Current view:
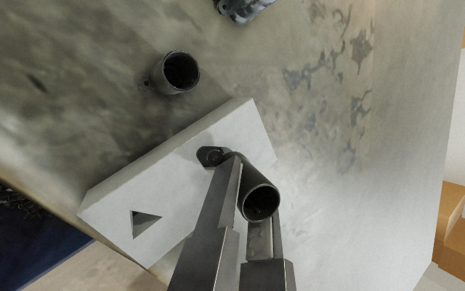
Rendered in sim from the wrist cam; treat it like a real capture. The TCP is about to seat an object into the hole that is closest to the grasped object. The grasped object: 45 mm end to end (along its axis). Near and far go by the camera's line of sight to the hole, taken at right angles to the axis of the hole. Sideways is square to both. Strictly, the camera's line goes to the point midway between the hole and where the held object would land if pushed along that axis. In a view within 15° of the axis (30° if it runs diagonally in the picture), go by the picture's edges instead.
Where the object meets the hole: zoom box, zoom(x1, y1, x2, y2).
zoom(160, 80, 330, 250)
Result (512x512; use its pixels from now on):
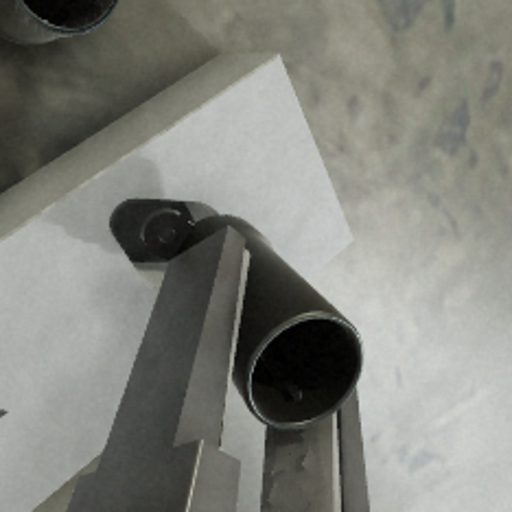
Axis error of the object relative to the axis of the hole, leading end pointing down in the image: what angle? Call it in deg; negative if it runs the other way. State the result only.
-8
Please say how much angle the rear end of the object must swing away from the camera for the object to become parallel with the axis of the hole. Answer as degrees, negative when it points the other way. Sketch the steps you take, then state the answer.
Leading end at (218, 263)
30 mm back along its center line: (269, 327)
If it were straight, that would be at (294, 316)
The difference has a component of 13.2 px towards the camera
At about 3.99 px/mm, that's 13.2 / 3.99 = 3.3 mm
Its rear end leans asin(3.3 / 30) = 6° that way, so its leading end points away from the camera
So: 6
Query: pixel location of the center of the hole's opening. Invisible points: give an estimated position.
(184, 249)
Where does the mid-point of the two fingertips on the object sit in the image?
(262, 296)
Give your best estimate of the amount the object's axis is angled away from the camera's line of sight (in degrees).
30°
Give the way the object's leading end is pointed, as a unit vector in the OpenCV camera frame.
[-0.31, -0.28, 0.91]
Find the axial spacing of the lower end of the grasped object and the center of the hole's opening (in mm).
16.4 mm
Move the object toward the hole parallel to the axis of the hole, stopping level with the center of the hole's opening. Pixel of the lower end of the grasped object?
(187, 242)
